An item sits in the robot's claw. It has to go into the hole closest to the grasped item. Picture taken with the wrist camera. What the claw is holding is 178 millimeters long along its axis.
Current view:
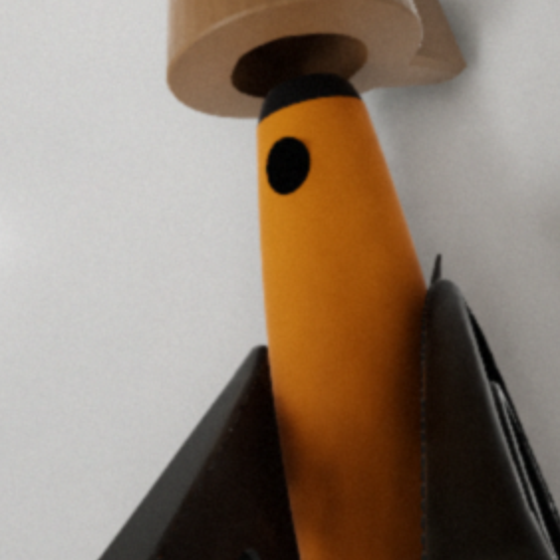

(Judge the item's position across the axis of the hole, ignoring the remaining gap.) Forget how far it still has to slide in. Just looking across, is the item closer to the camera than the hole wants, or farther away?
farther away
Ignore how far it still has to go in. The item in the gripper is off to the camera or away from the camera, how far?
Away from the camera, 7.4 mm.
